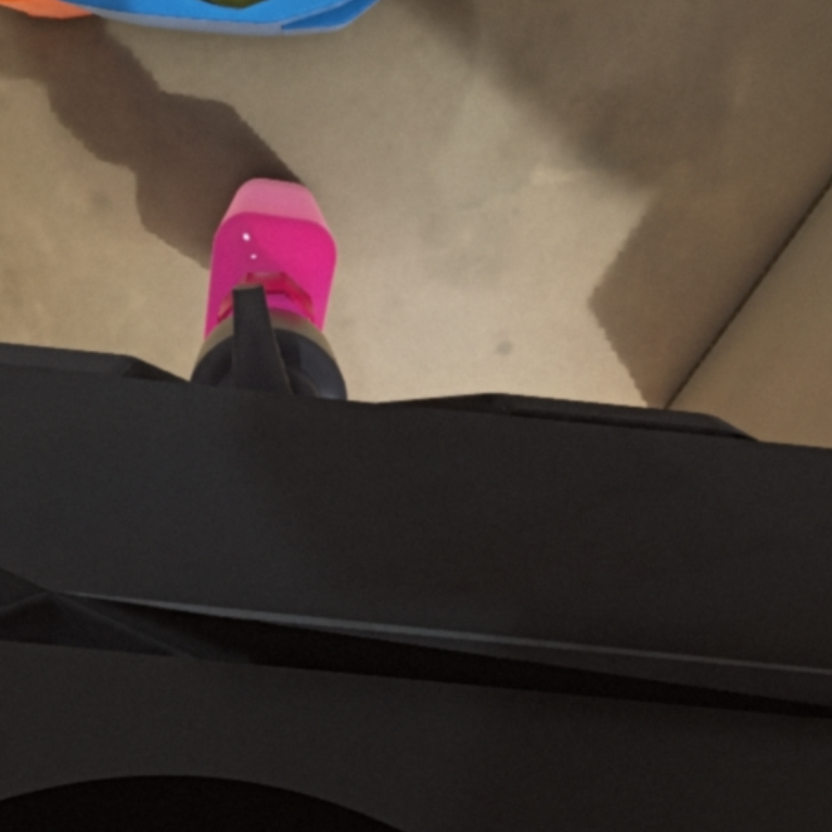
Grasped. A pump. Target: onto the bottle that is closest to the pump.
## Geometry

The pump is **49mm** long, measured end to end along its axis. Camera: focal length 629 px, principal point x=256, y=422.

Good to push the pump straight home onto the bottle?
Not yet. Tilt the pump's back end 6° away from the camera, pivoting on its leading end. Then guide it straight on.
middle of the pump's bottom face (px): x=265, y=377
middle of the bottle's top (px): x=266, y=337
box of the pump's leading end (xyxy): [194, 306, 337, 442]
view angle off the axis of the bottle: 20°
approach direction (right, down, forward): [0.03, -0.47, 0.88]
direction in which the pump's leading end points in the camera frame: [0.00, -0.38, 0.93]
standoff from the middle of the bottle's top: 28.5 mm
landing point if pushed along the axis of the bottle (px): x=267, y=337
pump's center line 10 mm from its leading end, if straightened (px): x=265, y=394
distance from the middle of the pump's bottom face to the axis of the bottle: 0.3 mm
